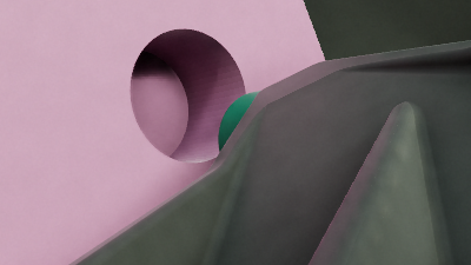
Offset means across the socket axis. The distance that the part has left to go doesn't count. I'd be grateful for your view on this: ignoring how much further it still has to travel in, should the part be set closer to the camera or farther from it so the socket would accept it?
closer

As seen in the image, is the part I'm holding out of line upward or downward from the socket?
downward

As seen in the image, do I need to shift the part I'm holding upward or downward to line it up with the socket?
upward

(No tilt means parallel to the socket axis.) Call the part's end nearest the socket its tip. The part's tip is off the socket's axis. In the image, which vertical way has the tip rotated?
Up

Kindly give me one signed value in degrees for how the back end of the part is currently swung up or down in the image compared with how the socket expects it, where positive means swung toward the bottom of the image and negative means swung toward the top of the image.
+4°

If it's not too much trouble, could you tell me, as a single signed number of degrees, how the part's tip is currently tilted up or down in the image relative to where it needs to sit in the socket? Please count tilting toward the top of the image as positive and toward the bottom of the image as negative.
+4°

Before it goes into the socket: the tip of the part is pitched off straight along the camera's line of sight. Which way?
Away from the lens
